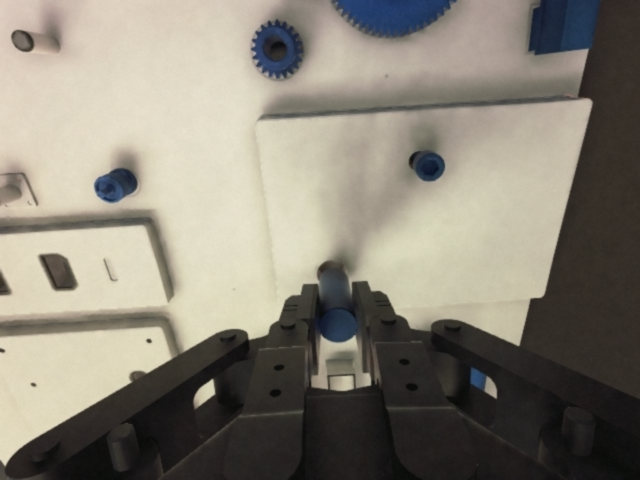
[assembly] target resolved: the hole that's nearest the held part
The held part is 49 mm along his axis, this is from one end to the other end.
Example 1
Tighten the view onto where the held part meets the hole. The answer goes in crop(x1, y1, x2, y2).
crop(250, 240, 400, 390)
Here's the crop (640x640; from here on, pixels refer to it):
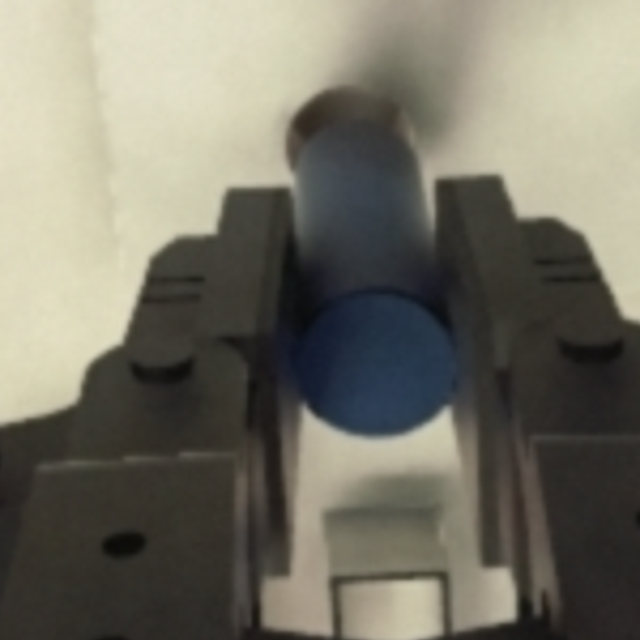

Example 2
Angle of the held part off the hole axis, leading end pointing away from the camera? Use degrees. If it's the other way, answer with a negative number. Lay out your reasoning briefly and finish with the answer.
Leading end at (358, 177)
30 mm back along its center line: (368, 278)
If it were straight, that would be at (374, 326)
The difference has a component of 44.3 px closer to the camera
At about 7.75 px/mm, that's 44.3 / 7.75 = 5.7 mm
Its tail end leans asin(5.7 / 30) = 11° that way, so its leading end points farther from the camera
=> +11

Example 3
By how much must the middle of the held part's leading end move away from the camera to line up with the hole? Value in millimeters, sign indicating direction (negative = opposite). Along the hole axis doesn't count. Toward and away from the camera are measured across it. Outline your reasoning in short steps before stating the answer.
Leading end at (358, 177), hole at (350, 145)
Gap along the axis ≈ 4.7 mm
Pushed straight in, it lands at (356, 158)
Its miss has a component of 13.2 px farther from the camera
Scale that way ≈ 6.77 px/mm
Offset = 13.2 / 6.77 = 1.9 mm
=> -1.9
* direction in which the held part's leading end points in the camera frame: [0.00, -0.24, 0.97]
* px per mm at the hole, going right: 7.9
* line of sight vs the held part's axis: 21°
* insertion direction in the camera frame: [-0.02, -0.42, 0.91]
